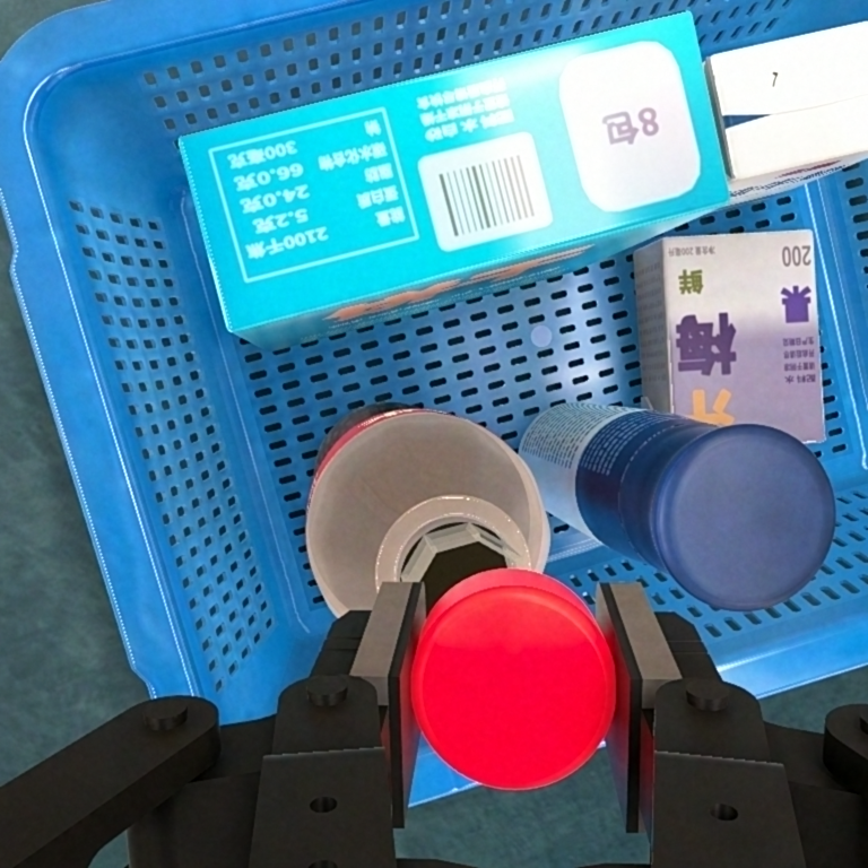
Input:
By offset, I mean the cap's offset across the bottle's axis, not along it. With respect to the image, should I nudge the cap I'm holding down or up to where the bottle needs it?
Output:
up
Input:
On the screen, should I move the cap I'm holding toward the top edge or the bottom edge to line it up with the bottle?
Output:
top
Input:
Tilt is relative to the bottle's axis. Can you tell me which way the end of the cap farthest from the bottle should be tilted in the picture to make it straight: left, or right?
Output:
Right
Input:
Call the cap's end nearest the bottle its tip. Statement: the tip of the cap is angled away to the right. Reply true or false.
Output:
true
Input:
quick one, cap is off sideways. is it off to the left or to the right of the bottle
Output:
to the right
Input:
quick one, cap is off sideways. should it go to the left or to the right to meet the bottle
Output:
to the left
